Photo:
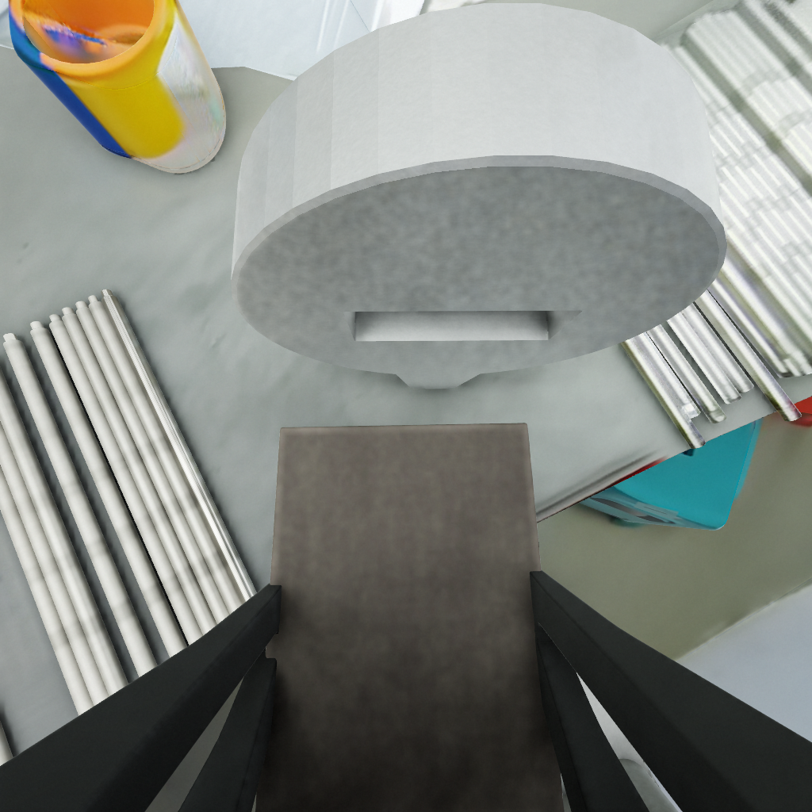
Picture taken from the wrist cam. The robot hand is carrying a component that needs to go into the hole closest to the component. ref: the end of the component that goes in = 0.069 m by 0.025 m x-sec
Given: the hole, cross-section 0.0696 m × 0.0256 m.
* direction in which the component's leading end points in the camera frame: [-0.02, -0.97, 0.23]
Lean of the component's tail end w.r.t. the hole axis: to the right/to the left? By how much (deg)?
right, 1°
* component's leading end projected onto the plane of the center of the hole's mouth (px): (403, 328)
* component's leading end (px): (404, 431)
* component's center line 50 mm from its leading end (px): (406, 609)
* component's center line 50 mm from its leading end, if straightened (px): (405, 604)
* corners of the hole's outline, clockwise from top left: (343, 311), (583, 310), (548, 340), (354, 341)
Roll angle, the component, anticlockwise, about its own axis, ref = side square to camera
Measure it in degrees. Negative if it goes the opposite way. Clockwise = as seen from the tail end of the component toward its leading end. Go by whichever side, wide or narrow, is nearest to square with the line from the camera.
1
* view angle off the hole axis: 69°
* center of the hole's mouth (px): (457, 327)
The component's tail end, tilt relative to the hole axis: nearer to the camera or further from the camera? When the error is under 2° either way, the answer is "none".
nearer
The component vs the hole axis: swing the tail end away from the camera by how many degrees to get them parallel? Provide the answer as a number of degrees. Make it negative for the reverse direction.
4
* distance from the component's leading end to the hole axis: 17.4 mm
